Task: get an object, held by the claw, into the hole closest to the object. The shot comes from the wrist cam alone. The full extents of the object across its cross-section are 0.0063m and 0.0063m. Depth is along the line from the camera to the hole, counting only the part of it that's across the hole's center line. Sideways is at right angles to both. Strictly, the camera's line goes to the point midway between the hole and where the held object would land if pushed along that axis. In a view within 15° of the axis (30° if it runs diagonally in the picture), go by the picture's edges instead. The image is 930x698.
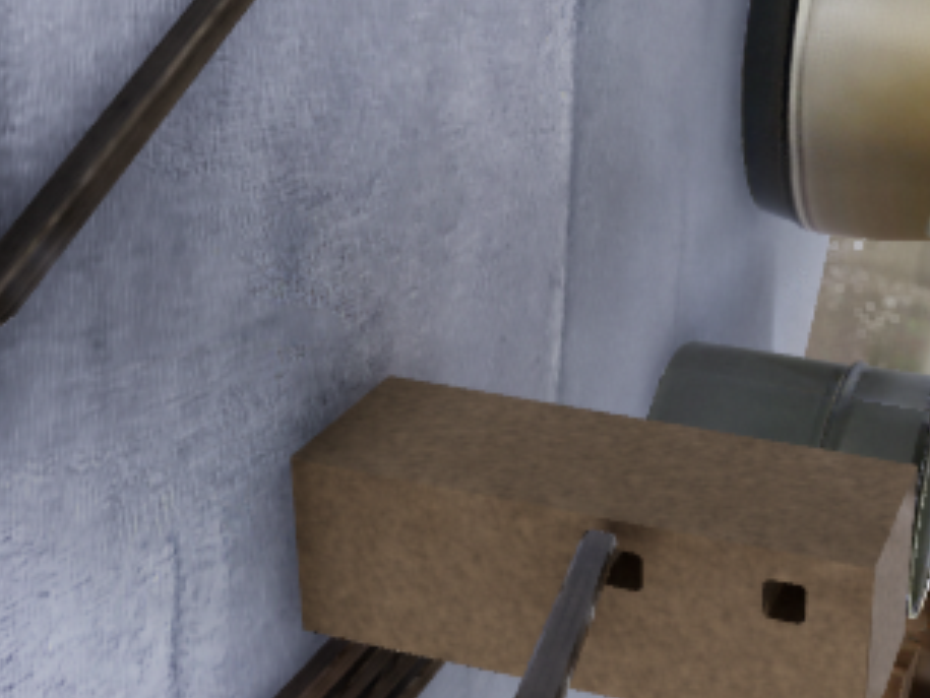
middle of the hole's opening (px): (621, 569)
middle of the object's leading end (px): (599, 544)
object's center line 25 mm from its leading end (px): (582, 589)
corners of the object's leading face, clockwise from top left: (587, 525), (617, 532), (611, 562), (581, 555)
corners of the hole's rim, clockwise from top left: (601, 546), (642, 554), (642, 592), (601, 584)
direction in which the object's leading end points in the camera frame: [0.02, -0.10, 0.99]
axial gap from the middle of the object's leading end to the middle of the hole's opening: 5.2 mm
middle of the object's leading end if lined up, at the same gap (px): (611, 584)
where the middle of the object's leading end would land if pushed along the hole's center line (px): (609, 530)
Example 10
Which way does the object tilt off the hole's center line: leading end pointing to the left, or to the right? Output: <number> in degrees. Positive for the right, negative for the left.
-5
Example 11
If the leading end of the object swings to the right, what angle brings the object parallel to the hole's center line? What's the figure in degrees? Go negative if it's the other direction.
5
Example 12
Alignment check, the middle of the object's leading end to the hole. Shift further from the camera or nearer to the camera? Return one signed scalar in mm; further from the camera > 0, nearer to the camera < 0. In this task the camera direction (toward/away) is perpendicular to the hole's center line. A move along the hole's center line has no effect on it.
5.7
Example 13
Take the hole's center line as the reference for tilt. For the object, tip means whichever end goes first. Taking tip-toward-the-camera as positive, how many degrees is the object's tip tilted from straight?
-19 degrees
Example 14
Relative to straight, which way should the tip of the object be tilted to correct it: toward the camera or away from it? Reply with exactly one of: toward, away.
toward
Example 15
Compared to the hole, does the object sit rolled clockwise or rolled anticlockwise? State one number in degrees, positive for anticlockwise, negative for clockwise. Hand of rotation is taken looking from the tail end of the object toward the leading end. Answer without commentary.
-8
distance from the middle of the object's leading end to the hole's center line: 8.4 mm
